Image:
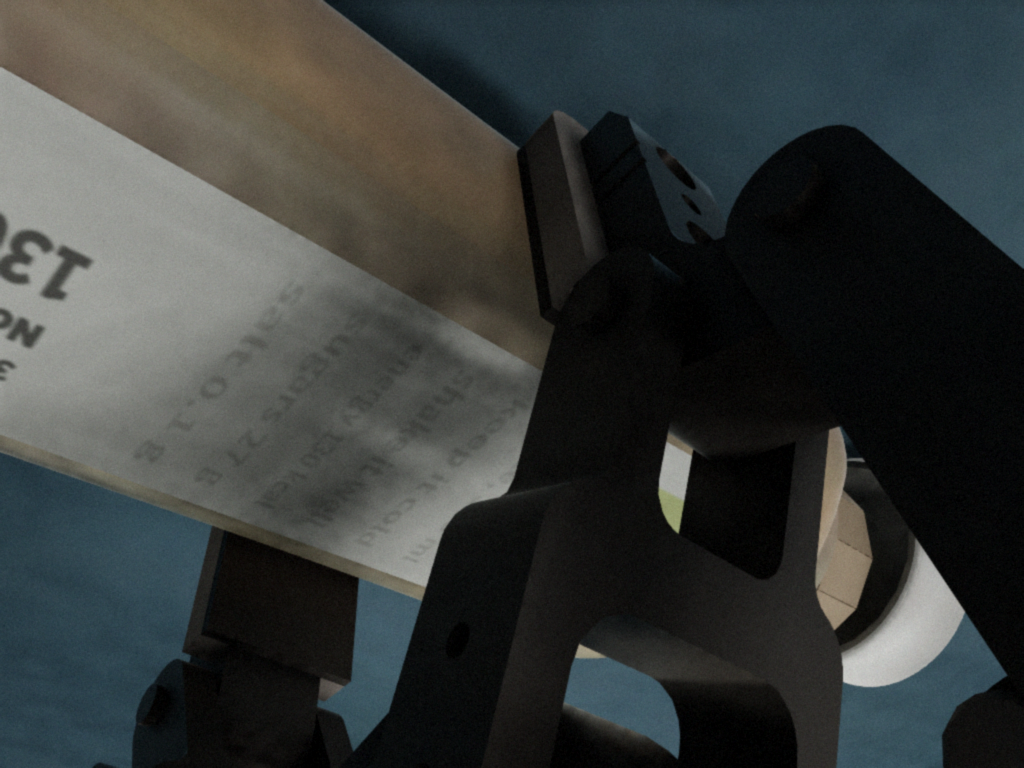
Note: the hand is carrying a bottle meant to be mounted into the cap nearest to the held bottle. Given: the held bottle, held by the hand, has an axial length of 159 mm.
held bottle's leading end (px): (785, 560)
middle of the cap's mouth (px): (825, 556)
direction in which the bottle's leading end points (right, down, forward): [0.74, 0.41, 0.53]
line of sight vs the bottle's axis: 38°
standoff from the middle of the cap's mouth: 5 mm
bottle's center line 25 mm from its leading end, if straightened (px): (686, 510)
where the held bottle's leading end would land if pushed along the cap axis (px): (805, 570)
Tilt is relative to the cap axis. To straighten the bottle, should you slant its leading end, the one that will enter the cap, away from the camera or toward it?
toward
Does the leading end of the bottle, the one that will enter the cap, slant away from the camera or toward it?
away
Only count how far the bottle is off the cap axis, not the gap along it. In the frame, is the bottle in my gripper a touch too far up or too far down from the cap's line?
down
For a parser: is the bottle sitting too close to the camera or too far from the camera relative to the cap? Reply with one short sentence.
It is too far from the camera.
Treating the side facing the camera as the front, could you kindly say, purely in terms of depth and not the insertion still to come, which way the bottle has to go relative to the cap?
Toward the front
